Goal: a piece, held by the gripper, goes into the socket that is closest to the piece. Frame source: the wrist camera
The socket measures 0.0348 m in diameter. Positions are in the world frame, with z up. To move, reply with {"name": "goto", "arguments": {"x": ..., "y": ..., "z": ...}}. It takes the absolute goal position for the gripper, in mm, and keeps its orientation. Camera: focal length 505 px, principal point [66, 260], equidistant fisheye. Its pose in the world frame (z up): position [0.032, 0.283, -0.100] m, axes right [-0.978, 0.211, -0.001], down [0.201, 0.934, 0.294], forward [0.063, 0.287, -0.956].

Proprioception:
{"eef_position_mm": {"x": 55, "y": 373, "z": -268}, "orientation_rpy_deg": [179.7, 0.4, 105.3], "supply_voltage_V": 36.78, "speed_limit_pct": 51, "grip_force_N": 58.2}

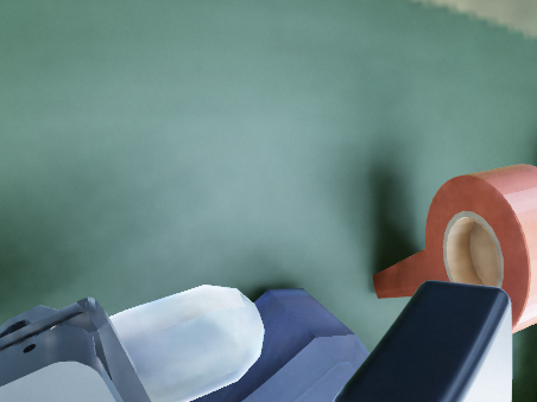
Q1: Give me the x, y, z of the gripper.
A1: {"x": 55, "y": 373, "z": -268}
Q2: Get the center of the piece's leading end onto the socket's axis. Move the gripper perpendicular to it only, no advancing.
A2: {"name": "goto", "arguments": {"x": 55, "y": 375, "z": -273}}
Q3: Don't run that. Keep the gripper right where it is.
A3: {"name": "goto", "arguments": {"x": 55, "y": 373, "z": -268}}
